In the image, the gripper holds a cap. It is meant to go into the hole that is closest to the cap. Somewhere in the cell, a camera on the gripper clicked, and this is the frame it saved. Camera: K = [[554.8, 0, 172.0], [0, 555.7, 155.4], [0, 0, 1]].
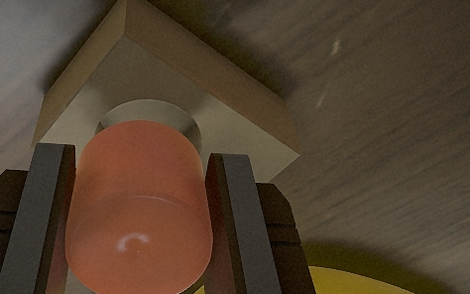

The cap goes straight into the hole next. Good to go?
Not yet. Tilt the cap's tail end 10° to the far side, pivoting on its leading end. Shift the cap 2 mm right and 10 mm to the far side. Then push it straight in.
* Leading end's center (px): x=140, y=176
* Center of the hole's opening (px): x=147, y=144
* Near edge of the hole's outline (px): x=148, y=99
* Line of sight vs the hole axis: 39°
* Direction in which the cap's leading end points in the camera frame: [-0.04, -0.50, 0.86]
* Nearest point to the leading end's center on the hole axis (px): x=147, y=208
